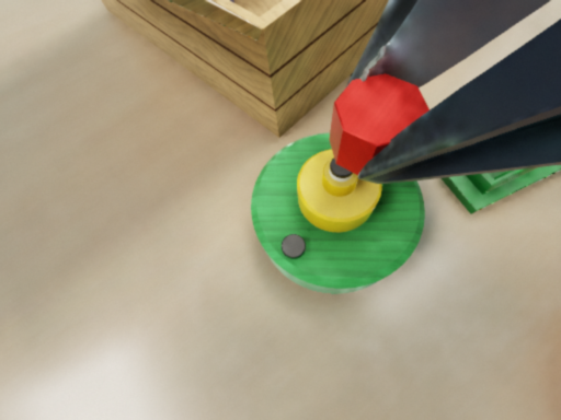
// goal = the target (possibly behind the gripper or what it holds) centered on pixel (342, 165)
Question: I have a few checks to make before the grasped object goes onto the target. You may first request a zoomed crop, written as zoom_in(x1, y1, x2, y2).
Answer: zoom_in(300, 60, 450, 210)
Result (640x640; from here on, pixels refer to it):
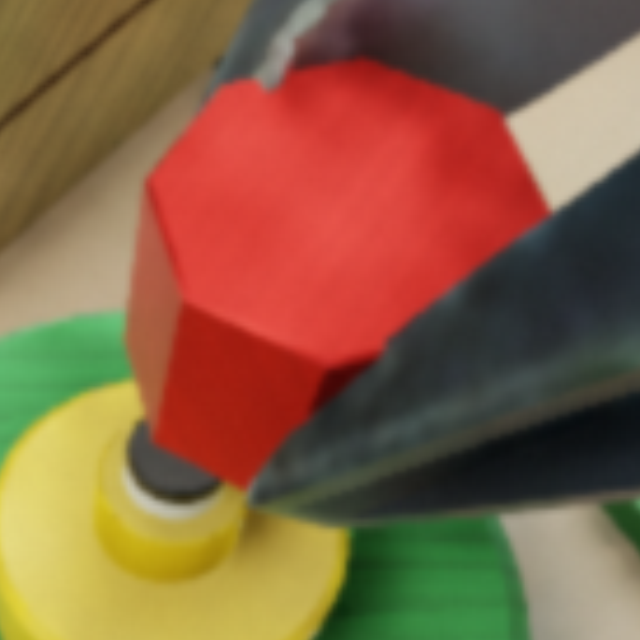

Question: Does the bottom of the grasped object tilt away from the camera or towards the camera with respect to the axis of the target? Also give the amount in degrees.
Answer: 0.3 degrees away

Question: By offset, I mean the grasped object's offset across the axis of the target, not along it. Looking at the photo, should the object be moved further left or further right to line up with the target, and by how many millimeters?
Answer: Further left, 5 mm

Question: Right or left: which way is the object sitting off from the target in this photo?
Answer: right
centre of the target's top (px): (181,448)
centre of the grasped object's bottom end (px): (287,365)
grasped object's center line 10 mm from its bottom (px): (325,260)
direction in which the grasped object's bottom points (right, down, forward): [0.09, 0.38, 0.92]

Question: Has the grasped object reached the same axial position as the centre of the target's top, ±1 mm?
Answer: no
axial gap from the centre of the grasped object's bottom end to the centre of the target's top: 10 mm
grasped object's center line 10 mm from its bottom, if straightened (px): (323,259)
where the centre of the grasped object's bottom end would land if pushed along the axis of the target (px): (257,451)
